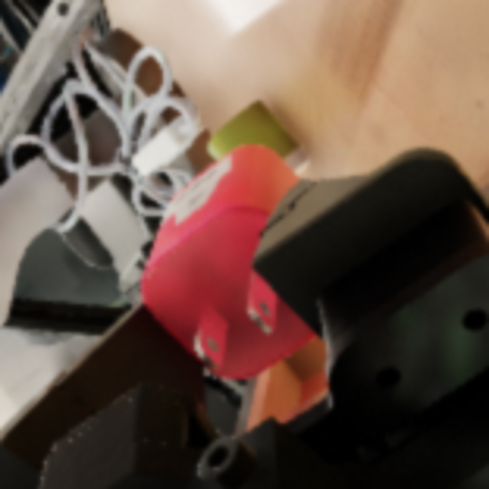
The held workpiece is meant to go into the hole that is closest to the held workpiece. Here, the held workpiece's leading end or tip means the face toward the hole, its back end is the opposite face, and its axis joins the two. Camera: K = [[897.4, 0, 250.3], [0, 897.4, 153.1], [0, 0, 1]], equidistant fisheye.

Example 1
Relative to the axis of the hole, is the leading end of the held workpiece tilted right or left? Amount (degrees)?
Right, 4°
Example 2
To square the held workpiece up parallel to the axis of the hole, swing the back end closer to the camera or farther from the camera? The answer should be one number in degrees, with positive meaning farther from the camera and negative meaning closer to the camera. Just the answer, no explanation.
+6
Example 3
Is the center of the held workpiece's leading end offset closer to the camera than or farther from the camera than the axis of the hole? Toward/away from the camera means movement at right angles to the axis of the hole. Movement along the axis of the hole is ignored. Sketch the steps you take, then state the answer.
Leading end at [293, 309], hole at [328, 348]
Gap along the axis ≈ 10.6 mm
Pushed straight in, it lands at [321, 344]
Its miss has a component of 6.6 px farther from the camera
Scale that way ≈ 1.47 px/mm
Offset = 6.6 / 1.47 = 4.5 mm
Answer: Farther
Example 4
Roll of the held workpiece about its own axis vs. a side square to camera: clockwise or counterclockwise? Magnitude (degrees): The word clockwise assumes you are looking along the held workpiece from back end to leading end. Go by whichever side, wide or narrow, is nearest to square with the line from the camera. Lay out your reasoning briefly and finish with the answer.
Across its leading end, its midline runs from [251, 339] to [337, 278]
Square to the camera, that would run from [252, 347] to [334, 271]
So it's rolled about 20° clockwise
Answer: Clockwise, 20°
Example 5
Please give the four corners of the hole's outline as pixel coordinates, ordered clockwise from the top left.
[274, 349], [388, 275], [395, 345], [258, 429]
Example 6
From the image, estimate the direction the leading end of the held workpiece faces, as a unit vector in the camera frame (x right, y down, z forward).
[0.65, 0.73, 0.22]
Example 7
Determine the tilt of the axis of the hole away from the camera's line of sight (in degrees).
70°
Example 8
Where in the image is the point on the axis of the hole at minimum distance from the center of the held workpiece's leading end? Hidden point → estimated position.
[299, 312]
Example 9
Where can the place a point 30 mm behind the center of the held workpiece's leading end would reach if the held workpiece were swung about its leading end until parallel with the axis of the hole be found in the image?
[211, 204]
